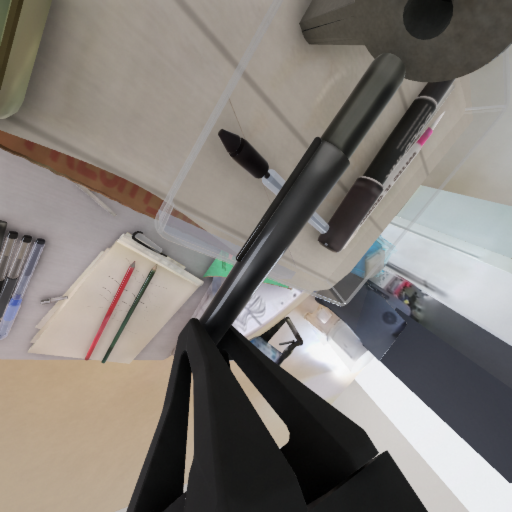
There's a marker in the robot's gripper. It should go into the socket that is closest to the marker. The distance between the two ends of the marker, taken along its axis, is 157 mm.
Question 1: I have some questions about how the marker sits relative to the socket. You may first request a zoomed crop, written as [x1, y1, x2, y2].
[242, 0, 512, 270]
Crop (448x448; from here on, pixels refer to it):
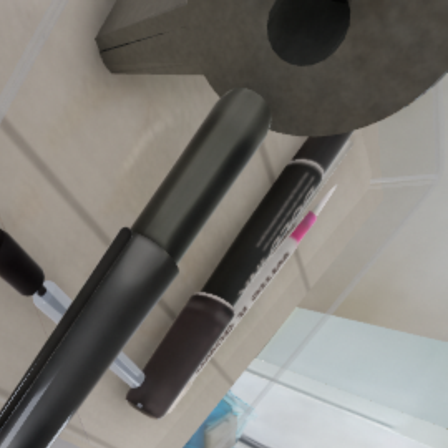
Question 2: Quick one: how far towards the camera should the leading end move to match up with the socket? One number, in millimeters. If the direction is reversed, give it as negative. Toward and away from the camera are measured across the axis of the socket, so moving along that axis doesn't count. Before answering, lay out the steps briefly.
Leading end at [249, 107], socket at [305, 25]
Gap along the axis ≈ 9.6 mm
Pushed straight in, it lands at [281, 59]
Its miss has a component of 41.8 px away from the camera
Scale that way ≈ 5.78 px/mm
Offset = 41.8 / 5.78 = 7.2 mm
=> +7.2
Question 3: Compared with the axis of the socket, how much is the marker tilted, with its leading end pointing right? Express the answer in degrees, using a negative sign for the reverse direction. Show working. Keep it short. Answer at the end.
Leading end at [249, 107]
50 mm back along its center line: [101, 322]
If it were straight, that would be at [103, 321]
The difference has a component of 1.6 px left
At about 4.2 px/mm, that's 1.6 / 4.2 = 0.4 mm
Its tail end leans asin(0.4 / 50) = 0° that way
=> 0
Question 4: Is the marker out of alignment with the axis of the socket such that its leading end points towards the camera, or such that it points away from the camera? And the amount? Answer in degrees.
5° towards
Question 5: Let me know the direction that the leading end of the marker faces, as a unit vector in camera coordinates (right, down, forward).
[0.54, -0.79, -0.29]
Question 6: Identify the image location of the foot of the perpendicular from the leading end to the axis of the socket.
[268, 79]
